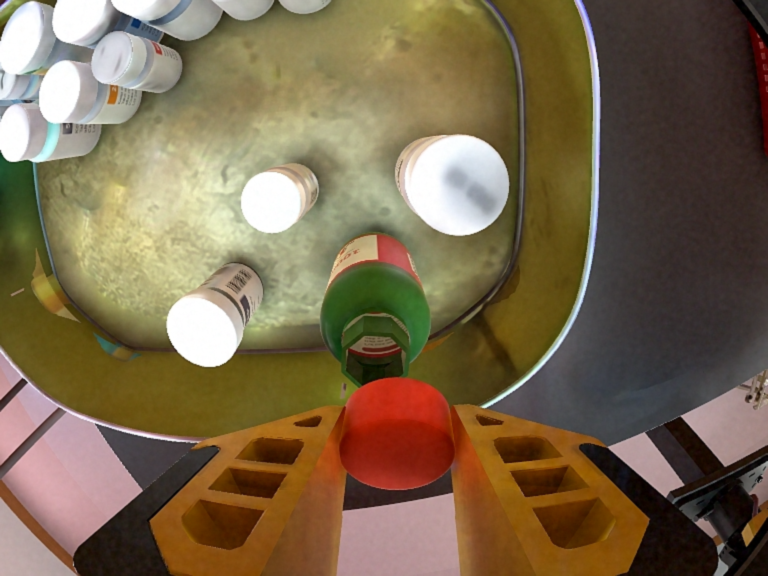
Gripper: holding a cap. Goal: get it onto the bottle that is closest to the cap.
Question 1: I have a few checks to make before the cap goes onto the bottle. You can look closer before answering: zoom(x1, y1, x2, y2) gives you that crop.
zoom(270, 310, 500, 540)
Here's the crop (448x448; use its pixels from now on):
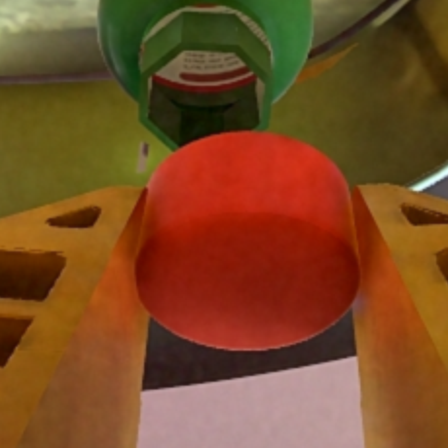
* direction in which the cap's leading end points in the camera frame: [0.03, -0.44, 0.90]
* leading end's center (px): (247, 206)
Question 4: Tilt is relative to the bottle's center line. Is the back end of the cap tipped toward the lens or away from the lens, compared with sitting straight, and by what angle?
Away from the lens, 5°
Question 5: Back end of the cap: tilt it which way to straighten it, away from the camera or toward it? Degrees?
Toward the camera, 5°
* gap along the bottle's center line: 22 mm
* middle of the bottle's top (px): (204, 102)
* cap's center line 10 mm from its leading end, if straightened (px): (252, 258)
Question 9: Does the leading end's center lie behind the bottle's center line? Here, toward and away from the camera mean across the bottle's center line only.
yes
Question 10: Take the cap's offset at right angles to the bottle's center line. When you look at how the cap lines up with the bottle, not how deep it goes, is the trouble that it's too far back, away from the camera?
Yes
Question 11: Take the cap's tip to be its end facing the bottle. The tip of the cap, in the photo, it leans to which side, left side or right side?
right
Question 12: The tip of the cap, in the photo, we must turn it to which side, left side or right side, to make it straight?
left
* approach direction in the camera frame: [-0.03, -0.36, 0.93]
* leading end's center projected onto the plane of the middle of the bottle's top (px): (239, 117)
